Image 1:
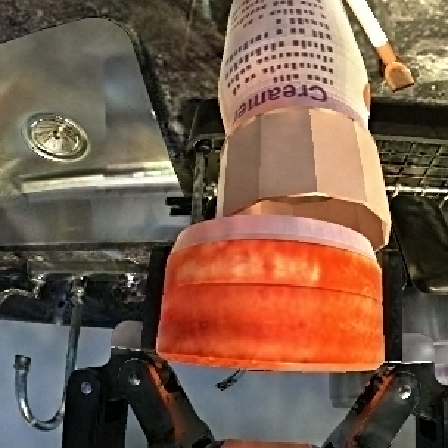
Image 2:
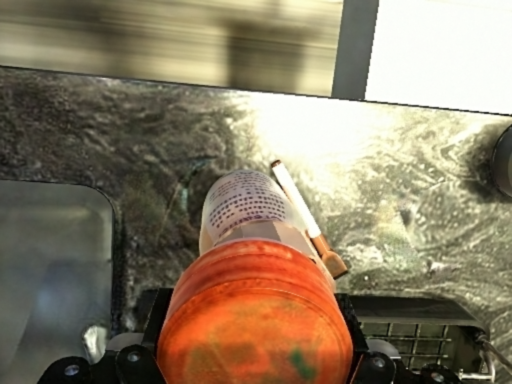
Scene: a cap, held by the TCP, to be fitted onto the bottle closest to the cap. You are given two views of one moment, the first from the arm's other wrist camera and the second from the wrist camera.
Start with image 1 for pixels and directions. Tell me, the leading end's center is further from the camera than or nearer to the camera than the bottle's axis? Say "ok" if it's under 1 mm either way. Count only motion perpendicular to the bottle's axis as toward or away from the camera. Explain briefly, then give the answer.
Image 1: leading end at (274,250), bottle at (303,241)
Image 2: leading end at (252,302), bottle at (271,308)
Let g be the gap along the axis, d the offset away from image 1's camera, and s the offset to the right in image 1
s ≈ -10.2 mm
In image 1 it looks 2.9 mm out along the axis: 0.9 g + 0.43 d + 0.02 s = 2.9
In image 2 it looks -5.0 mm out along the axis: 0.51 g + 0.82 d + 0.24 s = -5.0
Solving: g = 7.0 mm, d = -7.5 mm
Answer: nearer
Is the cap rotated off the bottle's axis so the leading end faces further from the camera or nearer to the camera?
nearer
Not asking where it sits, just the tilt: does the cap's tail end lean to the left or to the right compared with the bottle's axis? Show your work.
Leading end at (274,250)
30 mm back along its center line: (270,340)
If it were straight, that would be at (274,338)
The difference has a component of 5.4 px to the left
At about 3.15 px/mm, that's 5.4 / 3.15 = 1.7 mm
Its tail end leans asin(1.7 / 30) = 3° that way, so its leading end points to the right
Answer: left
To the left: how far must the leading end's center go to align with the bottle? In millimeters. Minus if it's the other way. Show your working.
Leading end at (274,250), bottle at (303,241)
Gap along the axis ≈ 7.0 mm
Pushed straight on, it lands at (274,232)
Its miss has a component of 28.7 px to the left
Scale that way ≈ 2.81 px/mm
Offset = 28.7 / 2.81 = 10.2 mm
Answer: -10.2
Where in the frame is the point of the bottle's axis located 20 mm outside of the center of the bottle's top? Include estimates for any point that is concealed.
(305,293)
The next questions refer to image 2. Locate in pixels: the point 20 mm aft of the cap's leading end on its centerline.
(253,333)
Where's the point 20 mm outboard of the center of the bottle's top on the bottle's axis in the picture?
(278,333)
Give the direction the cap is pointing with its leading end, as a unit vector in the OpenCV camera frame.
[-0.03, -0.37, 0.93]
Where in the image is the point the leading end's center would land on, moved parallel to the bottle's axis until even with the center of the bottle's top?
(250,294)
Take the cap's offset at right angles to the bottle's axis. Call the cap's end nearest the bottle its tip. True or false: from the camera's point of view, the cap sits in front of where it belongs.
True
